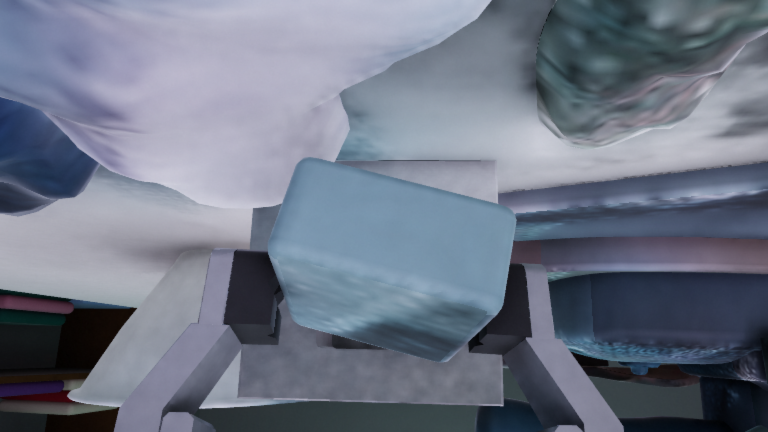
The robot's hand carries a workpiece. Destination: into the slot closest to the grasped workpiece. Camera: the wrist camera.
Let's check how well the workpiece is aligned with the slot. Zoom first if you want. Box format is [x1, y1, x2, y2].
[240, 132, 540, 432]
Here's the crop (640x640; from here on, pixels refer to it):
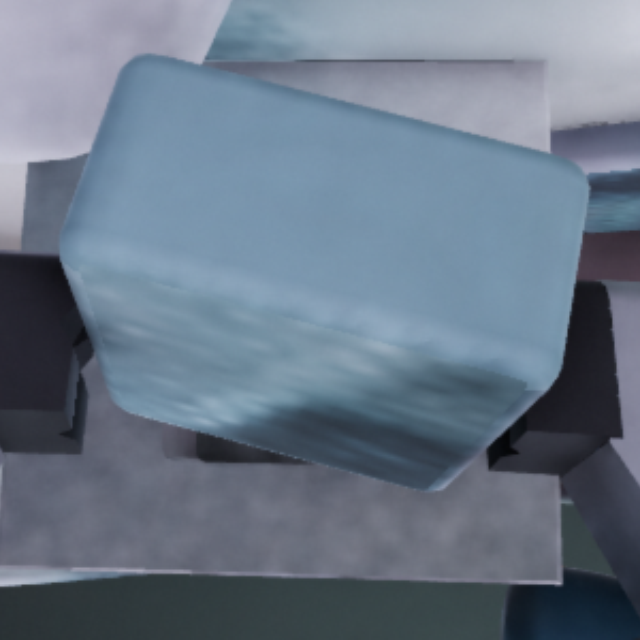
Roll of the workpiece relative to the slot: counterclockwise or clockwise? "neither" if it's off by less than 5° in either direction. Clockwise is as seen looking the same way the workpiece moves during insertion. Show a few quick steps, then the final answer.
Across its leading end, its midline runs from (139, 338) to (449, 420)
Matched to the slot, that would run from (132, 373) to (452, 385)
So it's rolled about 13° clockwise
=> clockwise
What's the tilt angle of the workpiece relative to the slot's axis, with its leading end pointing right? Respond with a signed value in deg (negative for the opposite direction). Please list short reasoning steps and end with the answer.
Leading end at (293, 379)
50 mm back along its center line: (317, 248)
If it were straight, that would be at (258, 340)
The difference has a component of 58.4 px right
At about 10.39 px/mm, that's 58.4 / 10.39 = 5.6 mm
Its back end leans asin(5.6 / 50) = 6° that way, so its leading end points left
=> -6
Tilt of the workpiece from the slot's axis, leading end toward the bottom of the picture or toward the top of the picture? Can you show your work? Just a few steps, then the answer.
Leading end at (293, 379)
50 mm back along its center line: (317, 248)
If it were straight, that would be at (258, 340)
The difference has a component of 93.4 px toward the top of the picture
At about 10.36 px/mm, that's 93.4 / 10.36 = 9.0 mm
Its back end leans asin(9.0 / 50) = 10° that way, so its leading end points toward the bottom of the picture
=> down
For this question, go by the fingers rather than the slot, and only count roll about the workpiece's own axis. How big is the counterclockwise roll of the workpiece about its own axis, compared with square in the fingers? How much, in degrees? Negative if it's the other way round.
-13
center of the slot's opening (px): (308, 392)
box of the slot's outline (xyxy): [160, 319, 456, 468]
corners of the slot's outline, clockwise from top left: (167, 319), (455, 324), (456, 468), (160, 461)
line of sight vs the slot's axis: 5°
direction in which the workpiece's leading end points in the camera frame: [-0.06, 0.41, 0.91]
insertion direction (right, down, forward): [0.06, 0.24, 0.97]
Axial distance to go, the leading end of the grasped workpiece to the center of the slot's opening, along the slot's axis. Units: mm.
Unclear when looking along the axis: probably 24 to 44 mm. A side view would settle it.
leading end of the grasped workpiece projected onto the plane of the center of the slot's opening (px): (306, 393)
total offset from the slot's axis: 0.5 mm
